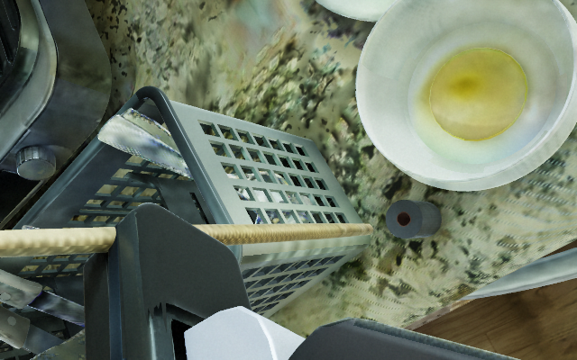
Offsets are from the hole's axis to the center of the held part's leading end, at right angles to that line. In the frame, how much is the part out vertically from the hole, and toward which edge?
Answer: 5.0 mm, toward the bottom edge
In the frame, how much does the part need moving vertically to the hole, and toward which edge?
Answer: 5.0 mm, toward the top edge
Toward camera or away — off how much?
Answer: 7.3 mm away from the camera.
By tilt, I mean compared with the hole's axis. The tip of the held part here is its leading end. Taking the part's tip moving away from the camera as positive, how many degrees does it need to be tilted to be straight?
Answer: -13°
